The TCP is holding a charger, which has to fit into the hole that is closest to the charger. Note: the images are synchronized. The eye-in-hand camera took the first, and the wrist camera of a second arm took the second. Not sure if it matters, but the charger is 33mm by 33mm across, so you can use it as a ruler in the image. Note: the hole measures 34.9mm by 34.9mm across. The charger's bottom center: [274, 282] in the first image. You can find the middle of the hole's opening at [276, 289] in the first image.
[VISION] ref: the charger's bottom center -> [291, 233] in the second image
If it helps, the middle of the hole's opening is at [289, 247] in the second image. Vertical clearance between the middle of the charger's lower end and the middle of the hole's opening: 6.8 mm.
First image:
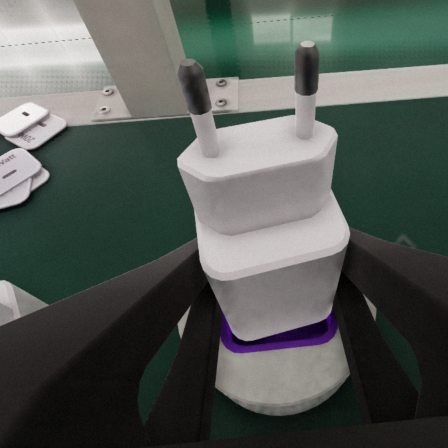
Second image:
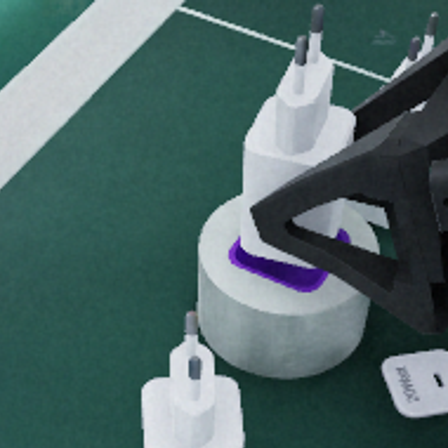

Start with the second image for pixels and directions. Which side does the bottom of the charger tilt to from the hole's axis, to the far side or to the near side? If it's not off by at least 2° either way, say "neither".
neither

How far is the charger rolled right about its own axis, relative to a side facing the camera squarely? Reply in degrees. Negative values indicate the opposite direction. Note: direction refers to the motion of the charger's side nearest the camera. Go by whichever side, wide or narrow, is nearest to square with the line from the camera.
-13

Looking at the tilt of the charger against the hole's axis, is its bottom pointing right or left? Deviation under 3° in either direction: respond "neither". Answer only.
neither

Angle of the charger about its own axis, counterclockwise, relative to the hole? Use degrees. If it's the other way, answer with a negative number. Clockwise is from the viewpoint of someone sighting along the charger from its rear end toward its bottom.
9

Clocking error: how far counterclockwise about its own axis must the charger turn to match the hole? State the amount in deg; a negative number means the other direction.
-9

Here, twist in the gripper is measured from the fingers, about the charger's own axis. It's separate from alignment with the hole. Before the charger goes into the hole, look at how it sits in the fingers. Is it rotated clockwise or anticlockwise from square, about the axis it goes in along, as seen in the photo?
It's rotated anticlockwise from square.

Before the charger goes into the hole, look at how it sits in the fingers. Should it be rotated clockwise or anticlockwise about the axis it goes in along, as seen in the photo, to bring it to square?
It should be rotated clockwise.
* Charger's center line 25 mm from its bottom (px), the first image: [270, 244]
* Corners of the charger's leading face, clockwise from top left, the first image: [218, 252], [306, 231], [337, 317], [233, 346]
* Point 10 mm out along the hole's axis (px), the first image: [274, 278]
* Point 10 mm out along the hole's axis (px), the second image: [291, 226]
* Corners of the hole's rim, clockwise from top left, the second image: [269, 204], [349, 235], [310, 292], [228, 258]
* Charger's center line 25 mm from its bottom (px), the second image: [296, 176]
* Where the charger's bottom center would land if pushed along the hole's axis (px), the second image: [289, 247]
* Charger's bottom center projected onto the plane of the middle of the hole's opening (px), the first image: [275, 290]
